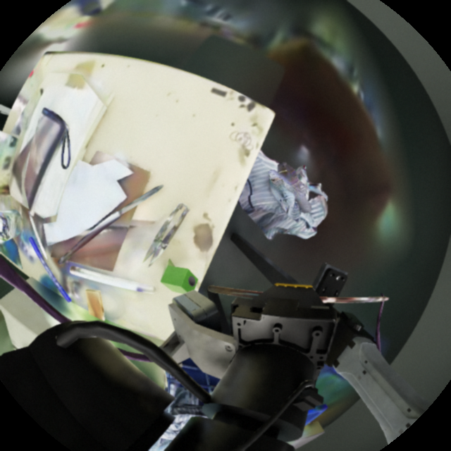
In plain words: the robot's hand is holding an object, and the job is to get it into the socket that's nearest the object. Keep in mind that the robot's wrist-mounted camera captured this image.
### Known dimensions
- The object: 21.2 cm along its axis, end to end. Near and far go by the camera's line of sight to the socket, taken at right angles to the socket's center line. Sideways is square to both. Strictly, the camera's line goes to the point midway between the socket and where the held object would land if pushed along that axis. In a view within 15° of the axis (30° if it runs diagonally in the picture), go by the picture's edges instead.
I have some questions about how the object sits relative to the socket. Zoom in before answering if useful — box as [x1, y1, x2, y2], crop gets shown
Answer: [160, 250, 260, 350]
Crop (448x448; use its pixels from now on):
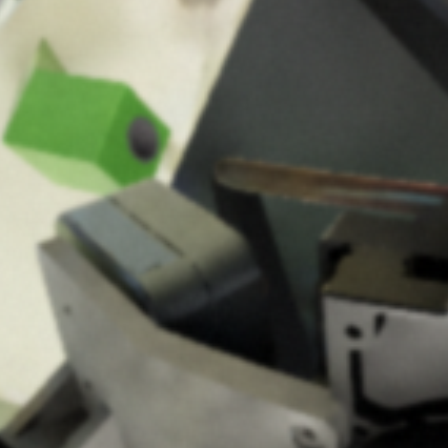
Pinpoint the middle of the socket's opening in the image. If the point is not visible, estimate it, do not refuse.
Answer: (143, 140)
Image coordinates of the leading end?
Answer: (221, 171)
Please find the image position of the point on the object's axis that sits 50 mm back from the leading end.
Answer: (392, 196)
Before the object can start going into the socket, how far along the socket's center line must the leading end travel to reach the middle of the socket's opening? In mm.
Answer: 28.4 mm
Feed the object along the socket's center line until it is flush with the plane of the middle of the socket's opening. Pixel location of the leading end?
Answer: (137, 156)
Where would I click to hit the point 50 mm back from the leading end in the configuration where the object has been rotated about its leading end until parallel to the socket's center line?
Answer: (392, 196)
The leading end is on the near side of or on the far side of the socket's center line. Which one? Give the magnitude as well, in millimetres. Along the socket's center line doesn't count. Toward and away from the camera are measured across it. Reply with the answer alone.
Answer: Near side, 1.9 mm
